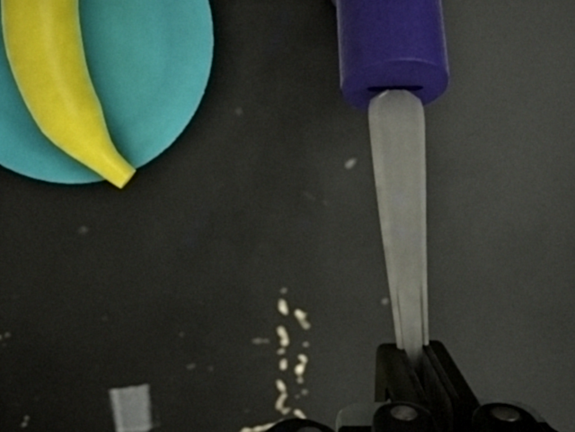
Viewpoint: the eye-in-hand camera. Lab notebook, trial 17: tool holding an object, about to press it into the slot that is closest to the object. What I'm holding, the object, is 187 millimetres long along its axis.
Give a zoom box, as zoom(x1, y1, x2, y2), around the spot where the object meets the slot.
zoom(280, 60, 530, 310)
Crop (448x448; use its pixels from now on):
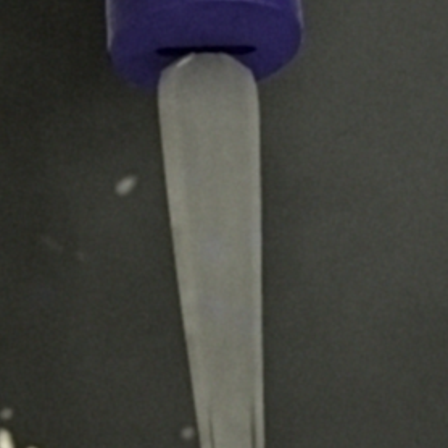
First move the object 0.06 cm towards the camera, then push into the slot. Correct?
Not yet. That move goes the wrong way. Move the object 0.06 cm away from the camera. Then push it straight in.
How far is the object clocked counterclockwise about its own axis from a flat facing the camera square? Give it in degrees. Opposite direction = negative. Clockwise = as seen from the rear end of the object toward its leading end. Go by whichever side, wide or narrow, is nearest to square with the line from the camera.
-10.7
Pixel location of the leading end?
[205, 55]
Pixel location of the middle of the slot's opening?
[205, 50]
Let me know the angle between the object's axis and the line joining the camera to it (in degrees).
61.1 degrees
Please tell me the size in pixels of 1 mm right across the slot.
6.2
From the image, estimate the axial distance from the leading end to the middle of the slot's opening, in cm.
0.11 cm
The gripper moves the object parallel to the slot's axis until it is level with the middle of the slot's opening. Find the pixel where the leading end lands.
[204, 49]
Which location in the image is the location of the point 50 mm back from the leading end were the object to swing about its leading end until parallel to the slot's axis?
[229, 355]
